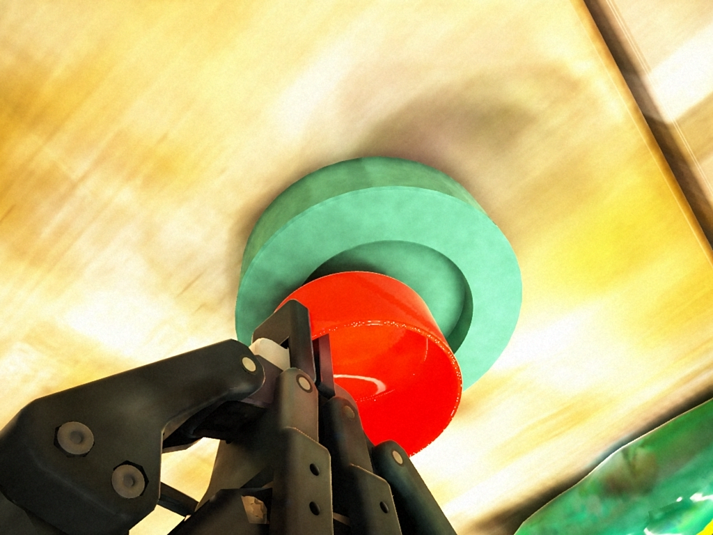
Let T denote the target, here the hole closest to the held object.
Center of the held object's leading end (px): (349, 343)
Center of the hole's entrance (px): (382, 322)
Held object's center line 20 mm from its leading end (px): (356, 376)
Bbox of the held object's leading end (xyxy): [263, 269, 432, 406]
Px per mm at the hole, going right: 2.4
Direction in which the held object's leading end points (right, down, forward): [-0.15, -0.49, 0.86]
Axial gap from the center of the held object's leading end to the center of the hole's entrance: 3.8 mm
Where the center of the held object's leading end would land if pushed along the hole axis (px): (348, 338)
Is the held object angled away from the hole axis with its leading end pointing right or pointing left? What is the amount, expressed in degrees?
1° left
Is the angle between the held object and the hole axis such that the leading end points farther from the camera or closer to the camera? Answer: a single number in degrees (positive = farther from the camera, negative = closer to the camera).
1
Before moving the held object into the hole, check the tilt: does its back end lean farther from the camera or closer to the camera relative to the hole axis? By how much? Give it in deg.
1° closer
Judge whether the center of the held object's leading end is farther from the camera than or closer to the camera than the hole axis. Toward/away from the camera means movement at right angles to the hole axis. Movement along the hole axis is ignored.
Farther
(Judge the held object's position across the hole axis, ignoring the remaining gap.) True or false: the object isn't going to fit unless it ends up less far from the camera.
True
